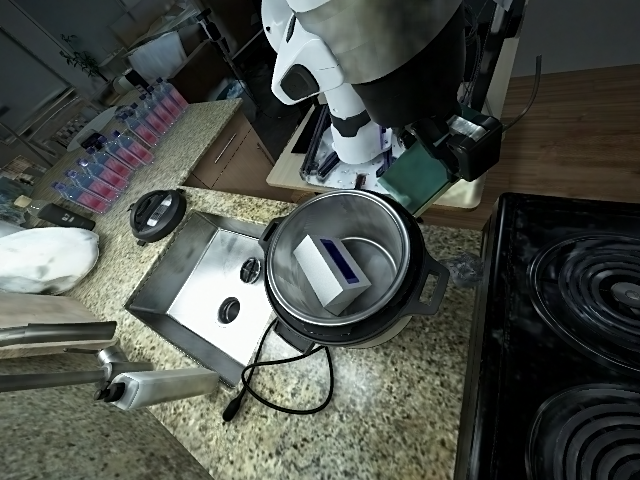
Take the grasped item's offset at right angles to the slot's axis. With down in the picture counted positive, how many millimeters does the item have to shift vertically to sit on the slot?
4.7 mm

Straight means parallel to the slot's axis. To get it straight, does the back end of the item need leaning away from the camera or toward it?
Toward the camera

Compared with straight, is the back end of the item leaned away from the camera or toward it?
Away from the camera

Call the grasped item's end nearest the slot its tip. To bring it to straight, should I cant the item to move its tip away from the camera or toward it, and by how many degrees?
Tip away from the camera, 4°
